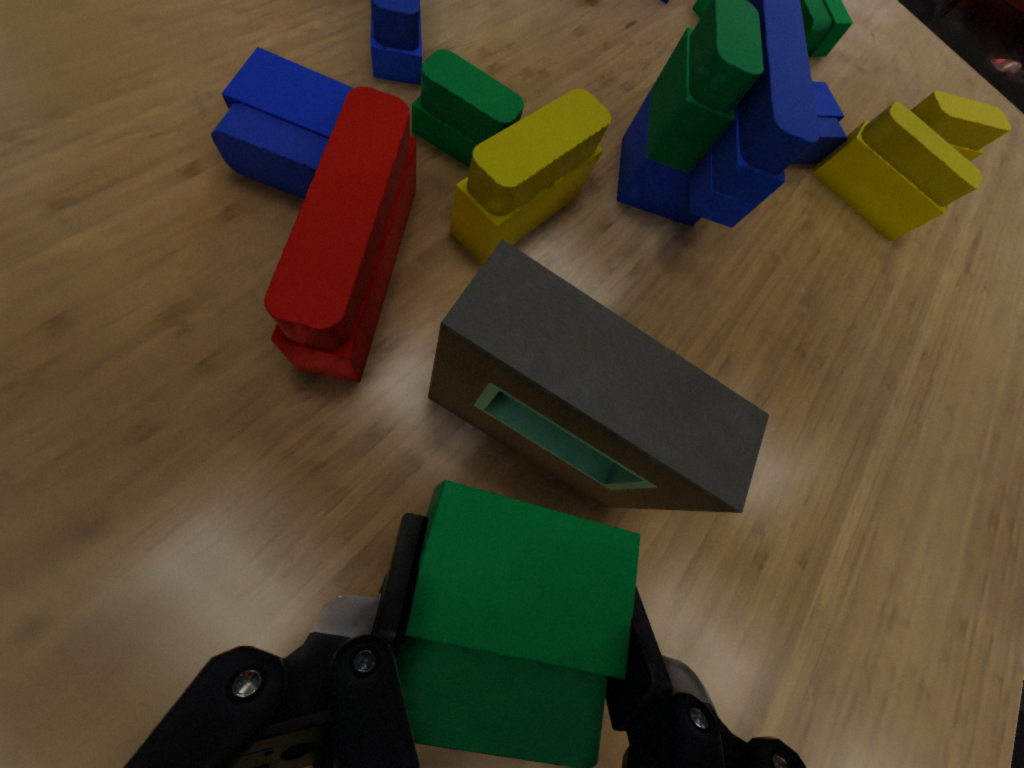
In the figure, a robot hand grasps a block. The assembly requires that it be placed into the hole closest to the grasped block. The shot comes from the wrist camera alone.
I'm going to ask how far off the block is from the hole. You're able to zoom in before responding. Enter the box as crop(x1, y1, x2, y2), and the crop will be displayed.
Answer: crop(250, 158, 860, 768)
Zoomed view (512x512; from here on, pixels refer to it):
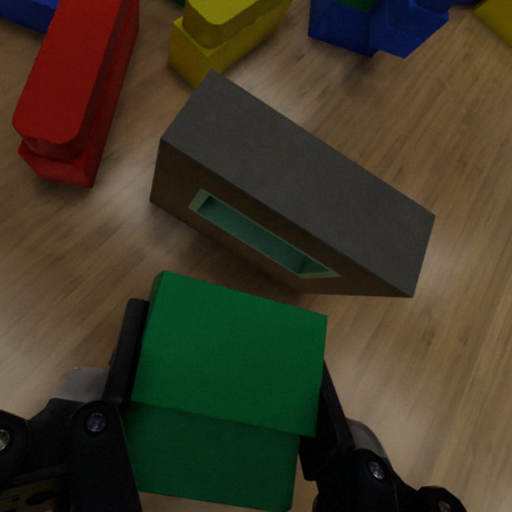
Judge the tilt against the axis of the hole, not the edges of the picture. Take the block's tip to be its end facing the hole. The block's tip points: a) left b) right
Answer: a
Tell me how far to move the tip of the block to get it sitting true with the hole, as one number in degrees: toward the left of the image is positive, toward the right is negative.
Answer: -15°
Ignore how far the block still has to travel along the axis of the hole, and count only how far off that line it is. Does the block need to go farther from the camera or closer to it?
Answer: Farther from the camera, by 20.5 mm.
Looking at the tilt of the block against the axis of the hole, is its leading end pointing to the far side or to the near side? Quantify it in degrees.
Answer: near side, 1°
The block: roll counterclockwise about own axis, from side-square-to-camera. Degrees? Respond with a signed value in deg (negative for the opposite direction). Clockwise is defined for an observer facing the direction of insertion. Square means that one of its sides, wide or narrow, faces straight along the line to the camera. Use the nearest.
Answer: -18
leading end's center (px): (235, 294)
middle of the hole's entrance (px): (257, 238)
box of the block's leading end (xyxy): [154, 269, 329, 315]
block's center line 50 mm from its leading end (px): (204, 447)
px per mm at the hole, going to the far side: 0.6
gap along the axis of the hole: 31.0 mm
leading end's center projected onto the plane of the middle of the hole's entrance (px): (268, 228)
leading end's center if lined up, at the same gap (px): (228, 297)
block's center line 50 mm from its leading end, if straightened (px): (168, 431)
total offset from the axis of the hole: 20.6 mm
